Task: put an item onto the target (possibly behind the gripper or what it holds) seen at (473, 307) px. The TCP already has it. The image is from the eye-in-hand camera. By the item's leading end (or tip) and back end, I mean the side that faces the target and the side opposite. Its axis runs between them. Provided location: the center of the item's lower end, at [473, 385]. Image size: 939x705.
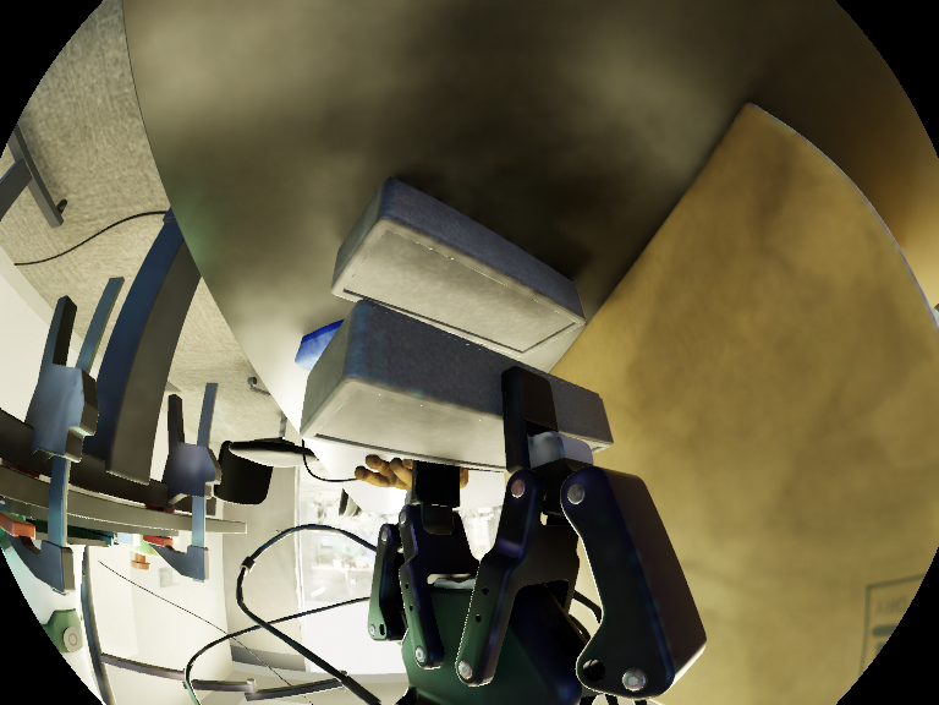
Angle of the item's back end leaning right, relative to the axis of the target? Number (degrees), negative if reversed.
0.3

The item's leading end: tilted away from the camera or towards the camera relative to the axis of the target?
Away

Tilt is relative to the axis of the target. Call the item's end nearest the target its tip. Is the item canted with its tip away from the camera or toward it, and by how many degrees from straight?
Tip away from the camera, 6.0°
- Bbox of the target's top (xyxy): [326, 213, 590, 359]
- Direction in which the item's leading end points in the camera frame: [-0.08, -0.83, 0.55]
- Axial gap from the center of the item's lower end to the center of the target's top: 39.9 mm
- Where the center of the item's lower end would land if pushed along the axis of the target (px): [465, 307]
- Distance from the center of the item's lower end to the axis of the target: 3.6 mm
